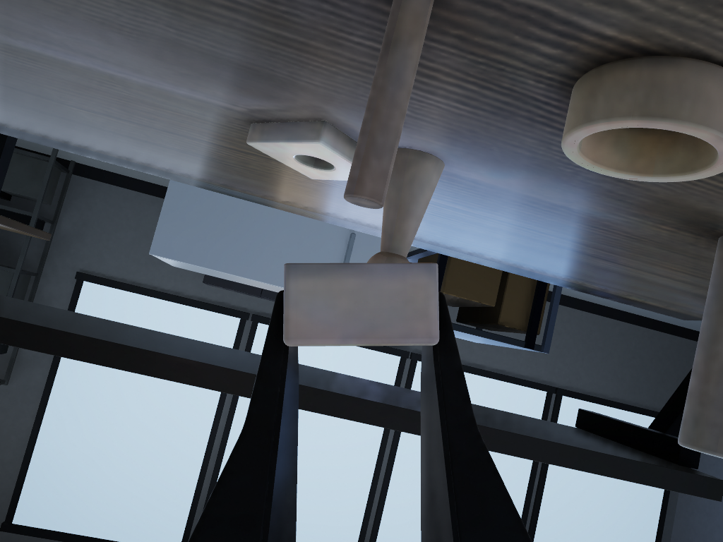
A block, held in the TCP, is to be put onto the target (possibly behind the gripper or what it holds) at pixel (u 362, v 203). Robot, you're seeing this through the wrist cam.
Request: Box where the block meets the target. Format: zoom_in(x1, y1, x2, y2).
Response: zoom_in(280, 160, 500, 380)
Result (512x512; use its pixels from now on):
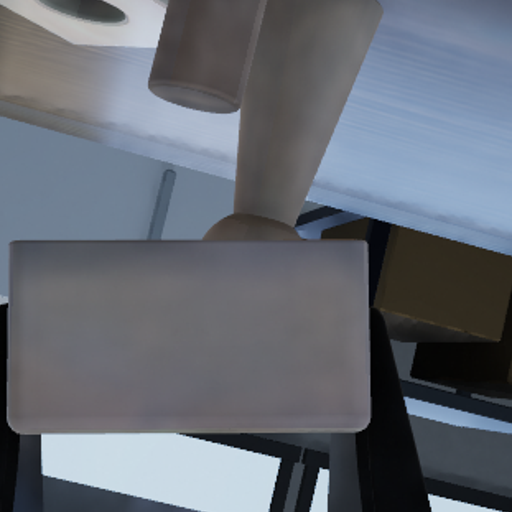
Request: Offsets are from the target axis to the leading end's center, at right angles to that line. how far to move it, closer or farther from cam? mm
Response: closer, 4 mm
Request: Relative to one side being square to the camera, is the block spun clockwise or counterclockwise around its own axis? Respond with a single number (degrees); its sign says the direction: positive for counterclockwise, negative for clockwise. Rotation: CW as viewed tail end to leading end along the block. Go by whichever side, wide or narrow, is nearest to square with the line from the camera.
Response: -1
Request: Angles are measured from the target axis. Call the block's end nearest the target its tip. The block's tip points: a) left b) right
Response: a
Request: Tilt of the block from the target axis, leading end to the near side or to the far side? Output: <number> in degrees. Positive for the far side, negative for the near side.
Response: 0
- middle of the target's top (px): (192, 100)
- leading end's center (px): (186, 256)
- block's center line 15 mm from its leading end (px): (187, 420)
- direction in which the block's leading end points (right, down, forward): [-0.01, -1.00, 0.10]
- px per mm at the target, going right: 11.1
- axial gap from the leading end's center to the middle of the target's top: 13 mm
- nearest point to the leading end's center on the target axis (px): (157, 243)
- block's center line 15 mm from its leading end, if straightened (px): (148, 415)
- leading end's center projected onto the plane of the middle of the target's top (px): (220, 117)
